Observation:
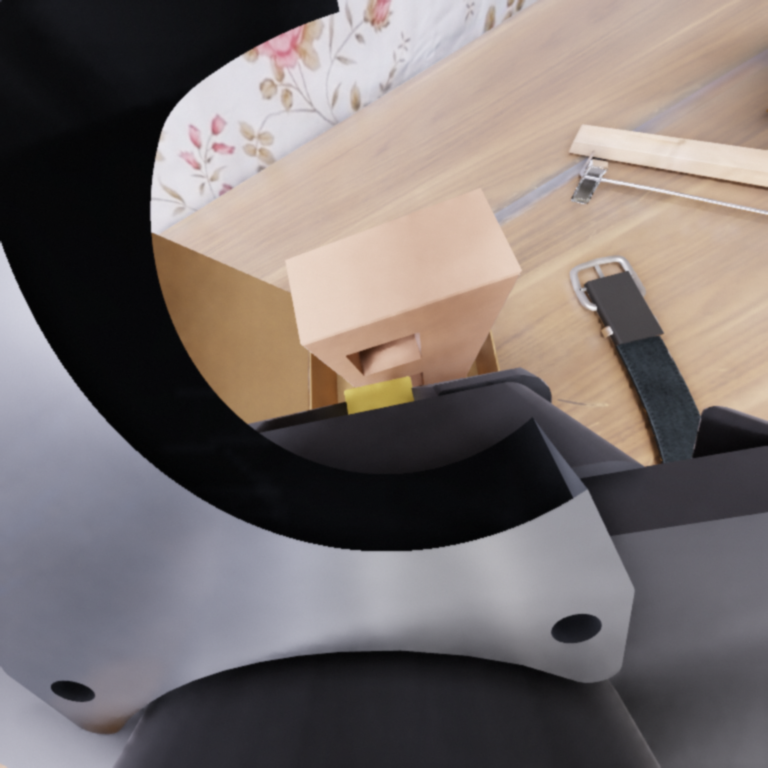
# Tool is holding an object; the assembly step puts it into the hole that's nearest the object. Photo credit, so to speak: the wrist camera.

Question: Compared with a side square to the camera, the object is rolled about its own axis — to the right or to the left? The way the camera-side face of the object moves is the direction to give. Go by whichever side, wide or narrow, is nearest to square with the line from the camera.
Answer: left
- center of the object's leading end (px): [380, 388]
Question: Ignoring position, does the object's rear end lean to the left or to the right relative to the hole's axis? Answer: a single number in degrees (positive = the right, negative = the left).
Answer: -4
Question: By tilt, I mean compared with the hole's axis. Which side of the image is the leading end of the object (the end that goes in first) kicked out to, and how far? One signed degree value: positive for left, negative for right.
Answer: -4°
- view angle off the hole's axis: 68°
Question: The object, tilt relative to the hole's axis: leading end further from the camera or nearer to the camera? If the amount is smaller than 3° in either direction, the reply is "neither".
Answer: nearer
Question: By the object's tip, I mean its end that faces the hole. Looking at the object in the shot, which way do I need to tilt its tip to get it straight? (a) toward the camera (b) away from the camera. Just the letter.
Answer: b
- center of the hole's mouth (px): [387, 357]
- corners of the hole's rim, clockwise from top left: [345, 355], [419, 332], [421, 358], [364, 376]
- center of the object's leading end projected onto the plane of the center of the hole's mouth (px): [374, 364]
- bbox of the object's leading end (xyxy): [343, 375, 410, 398]
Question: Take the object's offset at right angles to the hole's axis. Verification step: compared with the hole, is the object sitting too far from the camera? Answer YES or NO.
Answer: YES
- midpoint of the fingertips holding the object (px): [385, 406]
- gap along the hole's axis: 12.9 mm
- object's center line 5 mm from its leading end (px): [382, 398]
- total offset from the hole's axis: 8.6 mm
